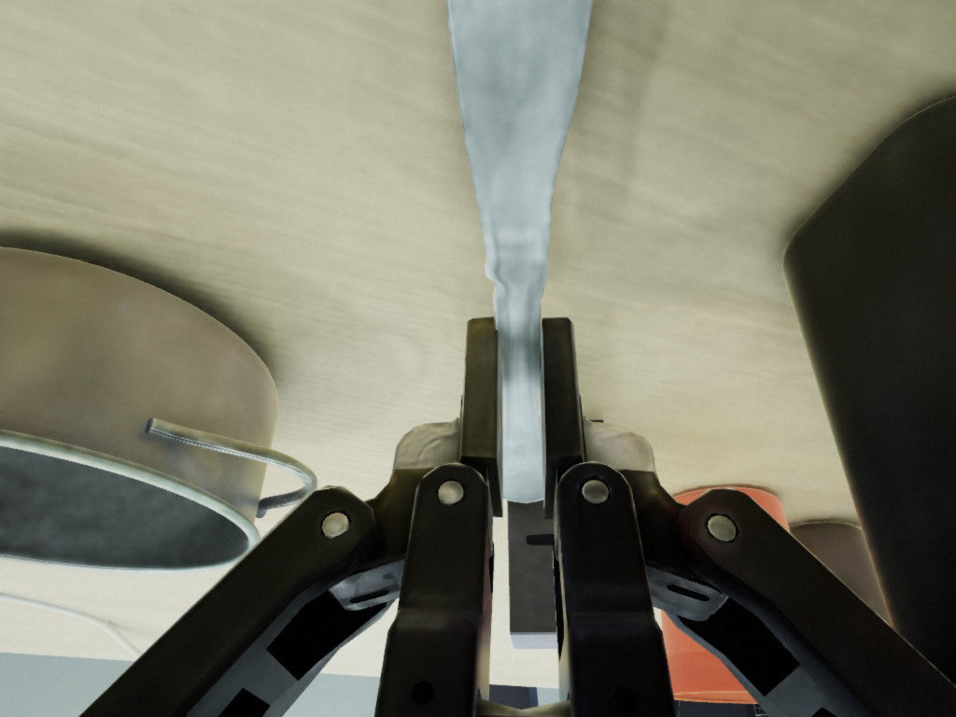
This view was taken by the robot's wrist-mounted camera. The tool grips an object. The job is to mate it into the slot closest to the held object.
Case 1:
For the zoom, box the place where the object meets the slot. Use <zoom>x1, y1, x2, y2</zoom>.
<zoom>410, 350, 630, 570</zoom>
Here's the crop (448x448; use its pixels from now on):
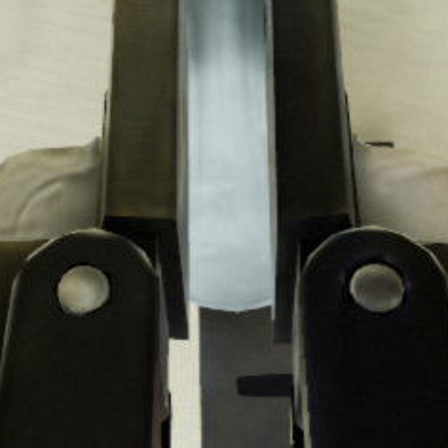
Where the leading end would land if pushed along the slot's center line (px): (237, 326)

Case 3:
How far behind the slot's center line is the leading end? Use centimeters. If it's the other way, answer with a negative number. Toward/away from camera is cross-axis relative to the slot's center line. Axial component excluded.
0.98

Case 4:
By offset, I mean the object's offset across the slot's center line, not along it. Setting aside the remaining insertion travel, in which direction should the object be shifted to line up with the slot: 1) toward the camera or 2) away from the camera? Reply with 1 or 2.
1

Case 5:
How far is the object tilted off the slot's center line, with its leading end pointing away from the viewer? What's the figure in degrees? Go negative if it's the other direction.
-4

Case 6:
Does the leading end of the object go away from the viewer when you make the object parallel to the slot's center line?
Yes
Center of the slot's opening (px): (299, 385)
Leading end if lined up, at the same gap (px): (300, 366)
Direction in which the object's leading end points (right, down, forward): [0.08, 0.60, 0.80]
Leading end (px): (235, 304)
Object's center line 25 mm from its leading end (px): (233, 235)
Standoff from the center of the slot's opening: 1.07 cm
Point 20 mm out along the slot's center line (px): (302, 347)
